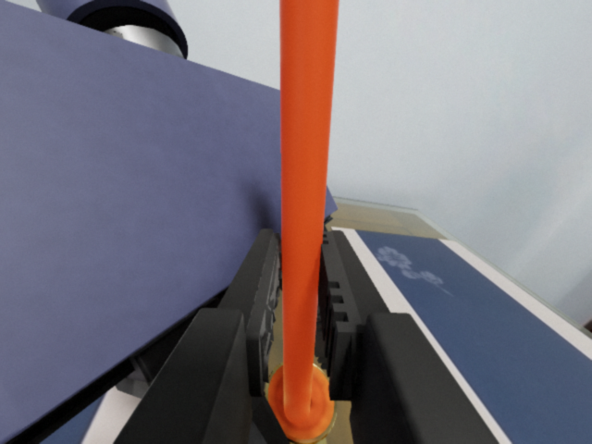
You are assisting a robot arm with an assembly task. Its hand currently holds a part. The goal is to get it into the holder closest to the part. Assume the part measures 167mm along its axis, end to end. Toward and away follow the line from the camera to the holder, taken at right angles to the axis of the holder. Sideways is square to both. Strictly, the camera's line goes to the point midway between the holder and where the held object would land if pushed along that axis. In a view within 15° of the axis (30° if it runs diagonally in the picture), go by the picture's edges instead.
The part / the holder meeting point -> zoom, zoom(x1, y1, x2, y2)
zoom(230, 294, 380, 444)
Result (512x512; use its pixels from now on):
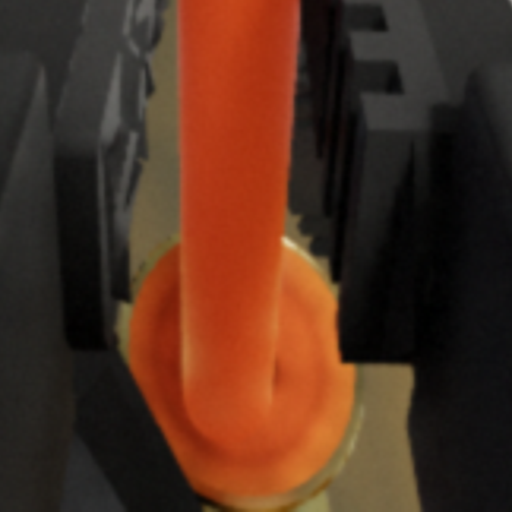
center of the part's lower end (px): (227, 392)
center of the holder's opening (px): (243, 343)
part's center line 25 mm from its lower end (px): (230, 278)
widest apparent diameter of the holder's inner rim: 261 px
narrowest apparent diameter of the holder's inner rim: 211 px
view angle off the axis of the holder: 28°
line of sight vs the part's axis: 24°
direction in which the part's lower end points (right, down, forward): [-0.01, 0.90, 0.44]
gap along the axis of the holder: 1.1 mm
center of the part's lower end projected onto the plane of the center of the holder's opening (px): (225, 396)
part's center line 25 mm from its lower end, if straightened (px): (273, 286)
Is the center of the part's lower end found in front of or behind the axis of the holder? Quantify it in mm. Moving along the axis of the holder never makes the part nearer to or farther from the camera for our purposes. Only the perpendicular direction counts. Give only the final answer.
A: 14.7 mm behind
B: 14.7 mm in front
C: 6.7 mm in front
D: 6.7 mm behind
C
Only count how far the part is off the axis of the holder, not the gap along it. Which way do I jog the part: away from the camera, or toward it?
away
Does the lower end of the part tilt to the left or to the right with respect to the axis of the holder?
right
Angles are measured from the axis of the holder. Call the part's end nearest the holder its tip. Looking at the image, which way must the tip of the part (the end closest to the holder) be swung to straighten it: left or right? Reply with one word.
left
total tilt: 11°
